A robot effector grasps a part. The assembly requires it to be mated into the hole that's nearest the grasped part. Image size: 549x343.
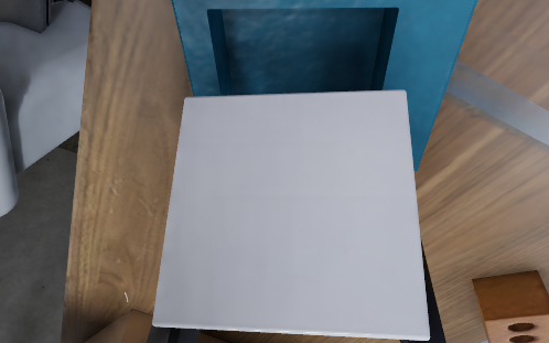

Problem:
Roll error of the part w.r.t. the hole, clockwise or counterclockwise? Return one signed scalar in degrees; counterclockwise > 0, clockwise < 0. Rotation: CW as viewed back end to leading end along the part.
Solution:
4
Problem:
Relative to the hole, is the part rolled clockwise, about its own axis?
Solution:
no
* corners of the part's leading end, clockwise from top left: (183, 95), (406, 88), (375, 172), (231, 173)
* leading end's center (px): (297, 141)
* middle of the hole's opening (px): (299, 89)
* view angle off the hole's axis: 34 degrees
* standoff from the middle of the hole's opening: 33.3 mm
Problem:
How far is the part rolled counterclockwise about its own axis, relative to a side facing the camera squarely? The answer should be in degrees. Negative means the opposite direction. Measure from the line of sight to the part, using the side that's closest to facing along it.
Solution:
4
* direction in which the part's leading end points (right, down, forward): [0.04, -0.94, 0.35]
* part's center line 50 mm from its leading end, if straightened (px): (293, 259)
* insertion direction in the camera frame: [0.07, -0.73, 0.67]
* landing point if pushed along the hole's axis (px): (299, 89)
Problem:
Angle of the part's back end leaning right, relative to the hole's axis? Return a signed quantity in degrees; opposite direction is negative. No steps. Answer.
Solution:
1
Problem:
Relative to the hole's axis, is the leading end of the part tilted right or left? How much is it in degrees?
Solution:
left, 1 degree
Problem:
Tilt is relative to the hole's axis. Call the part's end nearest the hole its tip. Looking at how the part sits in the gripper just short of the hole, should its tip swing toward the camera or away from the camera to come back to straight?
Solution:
Its tip should swing 22° away from the camera.
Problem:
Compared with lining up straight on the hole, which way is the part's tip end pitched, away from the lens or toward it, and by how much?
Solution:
Toward the lens, 22°
